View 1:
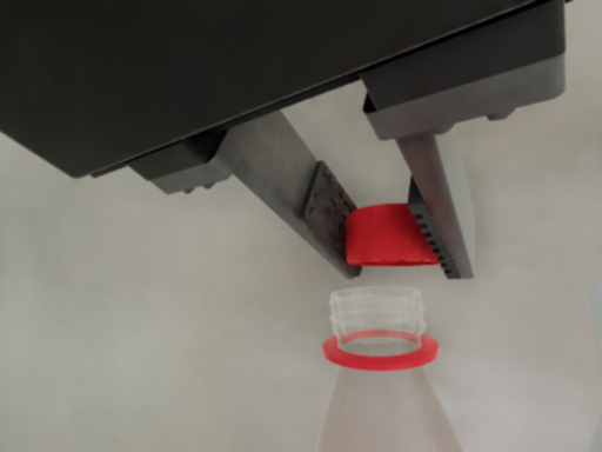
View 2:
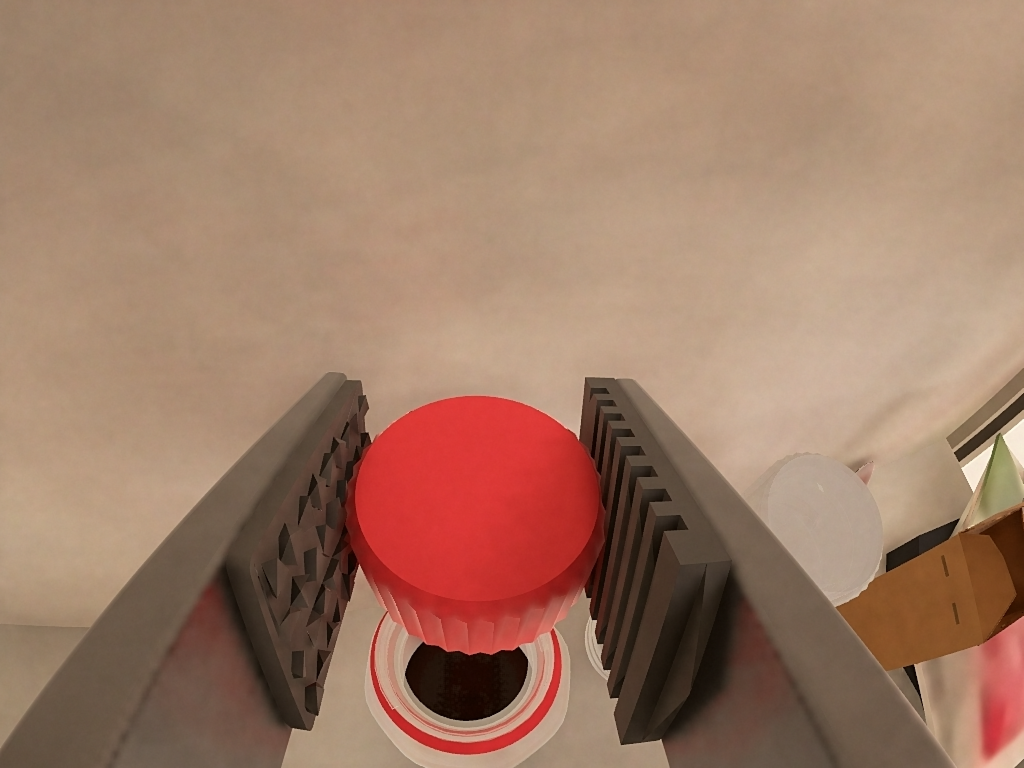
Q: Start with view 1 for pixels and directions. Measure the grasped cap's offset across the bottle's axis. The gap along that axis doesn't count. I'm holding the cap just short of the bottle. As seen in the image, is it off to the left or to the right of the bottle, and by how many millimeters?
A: To the right, 6.7 mm

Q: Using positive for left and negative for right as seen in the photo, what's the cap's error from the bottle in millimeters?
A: -6.7 mm

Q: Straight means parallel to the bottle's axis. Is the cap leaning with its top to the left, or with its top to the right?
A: Top to the right

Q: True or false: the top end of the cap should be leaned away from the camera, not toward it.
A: False

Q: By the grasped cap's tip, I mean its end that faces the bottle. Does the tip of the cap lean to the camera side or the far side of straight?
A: It leans to the camera side, by 9°.

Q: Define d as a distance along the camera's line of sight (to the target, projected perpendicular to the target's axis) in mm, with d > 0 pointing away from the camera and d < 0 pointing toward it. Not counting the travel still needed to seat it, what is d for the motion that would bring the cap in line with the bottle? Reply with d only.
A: -12.2
